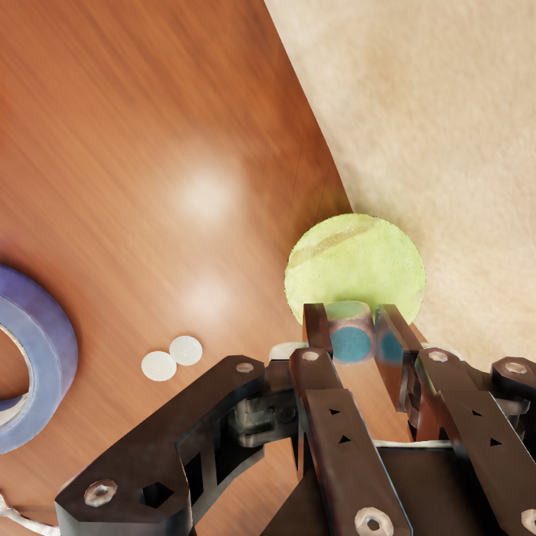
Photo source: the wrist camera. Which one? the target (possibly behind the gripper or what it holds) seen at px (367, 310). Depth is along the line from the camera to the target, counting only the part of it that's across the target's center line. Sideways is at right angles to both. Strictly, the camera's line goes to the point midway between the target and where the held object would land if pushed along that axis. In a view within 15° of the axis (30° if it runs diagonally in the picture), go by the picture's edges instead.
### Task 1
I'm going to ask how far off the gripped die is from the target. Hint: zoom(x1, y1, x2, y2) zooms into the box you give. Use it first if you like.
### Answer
zoom(270, 260, 410, 400)
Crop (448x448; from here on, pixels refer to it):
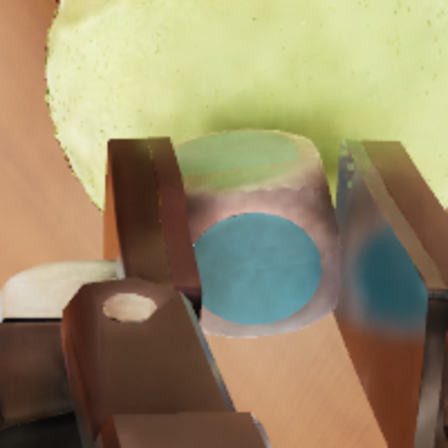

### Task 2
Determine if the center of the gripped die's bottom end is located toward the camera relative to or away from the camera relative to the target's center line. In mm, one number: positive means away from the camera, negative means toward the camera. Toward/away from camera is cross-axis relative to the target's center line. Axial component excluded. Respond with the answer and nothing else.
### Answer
0.1

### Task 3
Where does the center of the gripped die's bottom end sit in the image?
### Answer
(234, 195)

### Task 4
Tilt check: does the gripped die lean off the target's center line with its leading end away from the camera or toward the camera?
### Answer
away

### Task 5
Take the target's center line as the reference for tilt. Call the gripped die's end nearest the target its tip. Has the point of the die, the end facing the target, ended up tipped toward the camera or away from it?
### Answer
Away from it

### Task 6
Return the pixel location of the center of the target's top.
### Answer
(313, 159)

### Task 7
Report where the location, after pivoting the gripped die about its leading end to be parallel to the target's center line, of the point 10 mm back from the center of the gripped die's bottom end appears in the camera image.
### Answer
(248, 234)

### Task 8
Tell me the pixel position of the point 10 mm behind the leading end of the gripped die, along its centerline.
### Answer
(246, 226)

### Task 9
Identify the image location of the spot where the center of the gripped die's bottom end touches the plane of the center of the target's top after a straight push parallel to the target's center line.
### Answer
(233, 191)
